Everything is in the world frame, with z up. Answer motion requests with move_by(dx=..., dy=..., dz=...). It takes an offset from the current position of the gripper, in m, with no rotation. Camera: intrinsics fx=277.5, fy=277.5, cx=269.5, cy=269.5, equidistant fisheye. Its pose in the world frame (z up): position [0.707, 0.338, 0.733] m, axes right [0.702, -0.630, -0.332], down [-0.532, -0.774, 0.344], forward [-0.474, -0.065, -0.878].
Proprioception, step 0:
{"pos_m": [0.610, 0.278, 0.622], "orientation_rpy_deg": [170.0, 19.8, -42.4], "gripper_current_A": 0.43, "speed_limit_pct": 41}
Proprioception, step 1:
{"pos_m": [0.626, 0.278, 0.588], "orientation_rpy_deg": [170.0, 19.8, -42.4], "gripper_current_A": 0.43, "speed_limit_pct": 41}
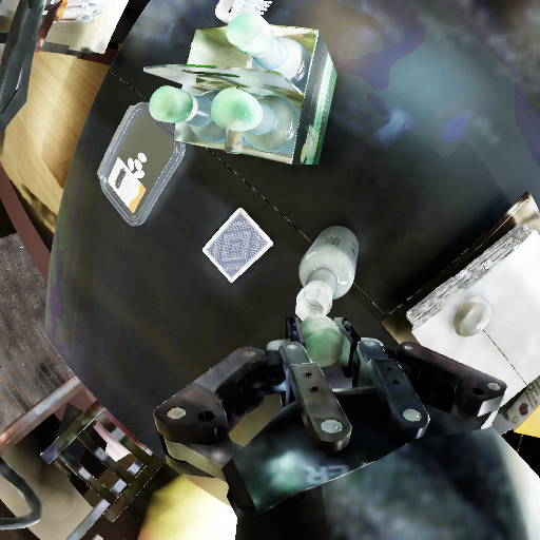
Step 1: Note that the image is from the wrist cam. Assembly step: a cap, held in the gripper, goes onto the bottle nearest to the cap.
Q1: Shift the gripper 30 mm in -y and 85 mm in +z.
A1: move_by(dx=0.000, dy=-0.030, dz=0.085)
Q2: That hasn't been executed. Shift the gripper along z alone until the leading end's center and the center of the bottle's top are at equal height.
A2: move_by(dx=0.000, dy=0.000, dz=-0.012)
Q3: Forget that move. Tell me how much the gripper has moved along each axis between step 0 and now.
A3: [0.016, 0.000, -0.034]
